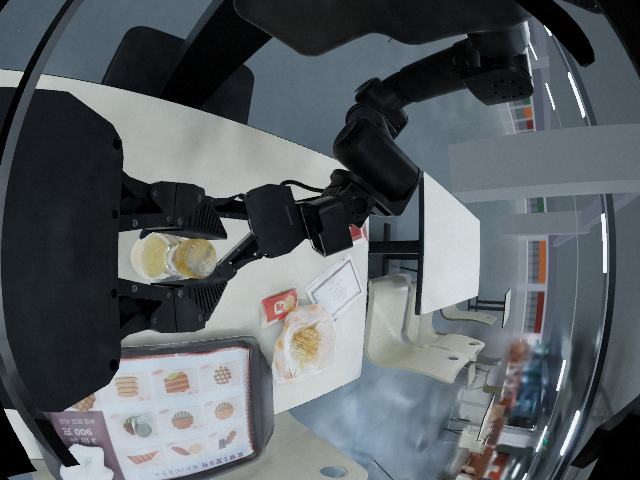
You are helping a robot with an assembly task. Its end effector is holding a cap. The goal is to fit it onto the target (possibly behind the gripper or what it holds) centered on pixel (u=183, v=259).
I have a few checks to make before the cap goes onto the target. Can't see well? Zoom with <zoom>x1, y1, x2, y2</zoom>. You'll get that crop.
<zoom>130, 200, 230, 300</zoom>
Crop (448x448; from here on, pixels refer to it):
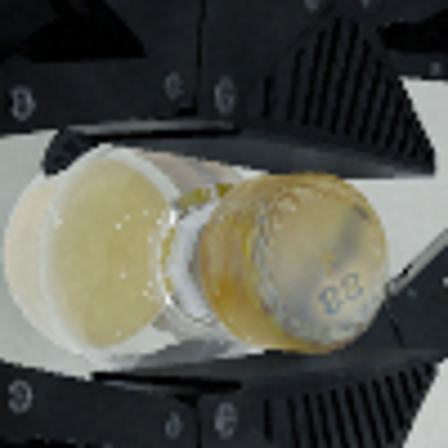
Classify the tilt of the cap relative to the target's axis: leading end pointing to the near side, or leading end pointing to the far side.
Near side
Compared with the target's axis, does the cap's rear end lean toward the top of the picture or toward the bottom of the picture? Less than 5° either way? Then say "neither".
neither
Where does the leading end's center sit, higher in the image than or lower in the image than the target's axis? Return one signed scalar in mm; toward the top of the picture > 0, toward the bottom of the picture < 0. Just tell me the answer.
+1.0
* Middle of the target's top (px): (241, 265)
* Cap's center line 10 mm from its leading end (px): (302, 262)
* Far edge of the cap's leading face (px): (339, 265)
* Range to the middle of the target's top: 24.0 cm
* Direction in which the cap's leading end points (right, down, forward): [-0.87, 0.04, 0.49]
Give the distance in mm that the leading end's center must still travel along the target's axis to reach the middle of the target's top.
Can't tell exactly at this size: roughly 16 to 41 mm. A closer look would help.
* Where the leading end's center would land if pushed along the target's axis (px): (240, 260)
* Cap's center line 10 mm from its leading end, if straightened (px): (289, 262)
